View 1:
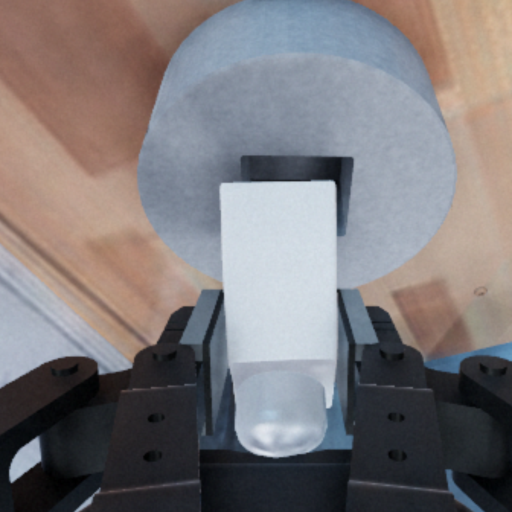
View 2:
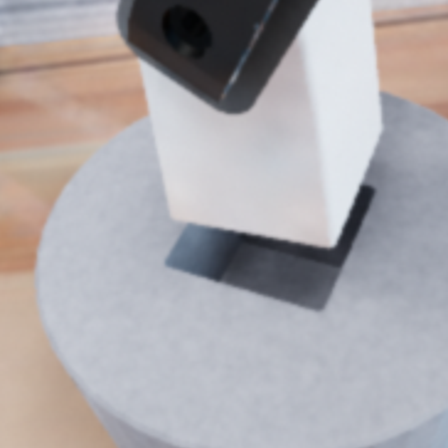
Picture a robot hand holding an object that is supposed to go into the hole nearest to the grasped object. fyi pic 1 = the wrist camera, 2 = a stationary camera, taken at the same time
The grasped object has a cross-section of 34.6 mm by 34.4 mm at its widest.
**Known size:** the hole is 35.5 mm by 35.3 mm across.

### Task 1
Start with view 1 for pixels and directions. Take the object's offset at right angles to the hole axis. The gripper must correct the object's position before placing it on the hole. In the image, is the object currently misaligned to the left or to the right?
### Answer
To the left
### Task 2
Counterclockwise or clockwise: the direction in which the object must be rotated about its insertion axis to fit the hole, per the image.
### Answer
clockwise
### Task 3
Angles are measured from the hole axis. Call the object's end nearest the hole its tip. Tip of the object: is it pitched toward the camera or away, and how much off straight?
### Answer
Toward, 4°
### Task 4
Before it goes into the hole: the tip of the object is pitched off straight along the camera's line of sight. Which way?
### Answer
Toward the lens
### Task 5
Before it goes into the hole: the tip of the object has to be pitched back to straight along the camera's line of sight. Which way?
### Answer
Away from the lens
